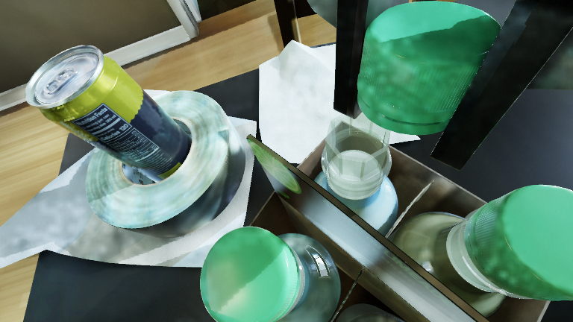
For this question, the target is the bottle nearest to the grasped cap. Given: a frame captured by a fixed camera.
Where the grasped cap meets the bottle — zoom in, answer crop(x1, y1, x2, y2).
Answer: crop(280, 0, 570, 290)
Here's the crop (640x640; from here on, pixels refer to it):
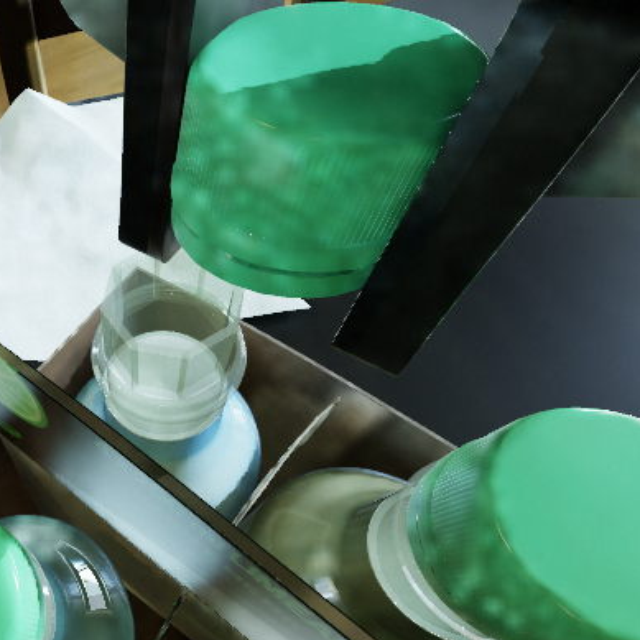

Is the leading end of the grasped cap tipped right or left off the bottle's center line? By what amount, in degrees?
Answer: Left, 1°

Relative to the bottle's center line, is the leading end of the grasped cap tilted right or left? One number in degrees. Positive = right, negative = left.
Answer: -1

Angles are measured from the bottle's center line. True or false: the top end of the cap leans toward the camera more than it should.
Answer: False

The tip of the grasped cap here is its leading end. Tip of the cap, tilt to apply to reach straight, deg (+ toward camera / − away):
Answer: -10°
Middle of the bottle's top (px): (171, 296)
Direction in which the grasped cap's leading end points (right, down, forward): [0.12, 0.60, 0.79]
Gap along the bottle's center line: 0.0160 m
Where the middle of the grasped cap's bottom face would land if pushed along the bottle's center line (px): (256, 294)
